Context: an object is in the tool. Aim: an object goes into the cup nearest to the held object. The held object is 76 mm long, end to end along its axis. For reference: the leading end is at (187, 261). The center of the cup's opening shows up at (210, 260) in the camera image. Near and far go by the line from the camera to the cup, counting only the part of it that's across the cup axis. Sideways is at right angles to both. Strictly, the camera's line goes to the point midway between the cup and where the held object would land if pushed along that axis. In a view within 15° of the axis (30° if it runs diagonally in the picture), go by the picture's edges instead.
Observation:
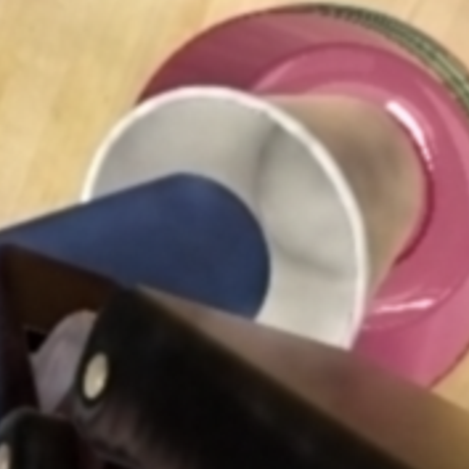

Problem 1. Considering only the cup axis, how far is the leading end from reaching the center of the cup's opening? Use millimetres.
11.8 mm

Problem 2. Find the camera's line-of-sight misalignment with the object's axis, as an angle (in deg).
26 degrees

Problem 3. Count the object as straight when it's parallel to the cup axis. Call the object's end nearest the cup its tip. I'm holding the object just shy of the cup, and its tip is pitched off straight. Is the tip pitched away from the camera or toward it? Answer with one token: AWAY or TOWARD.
AWAY

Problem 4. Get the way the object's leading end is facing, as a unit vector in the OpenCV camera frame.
[0.45, -0.11, 0.88]

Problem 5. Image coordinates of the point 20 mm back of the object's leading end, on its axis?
(148, 282)

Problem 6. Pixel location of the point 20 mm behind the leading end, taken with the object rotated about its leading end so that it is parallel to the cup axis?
(138, 287)

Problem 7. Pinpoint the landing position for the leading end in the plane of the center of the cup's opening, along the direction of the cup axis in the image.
(212, 247)
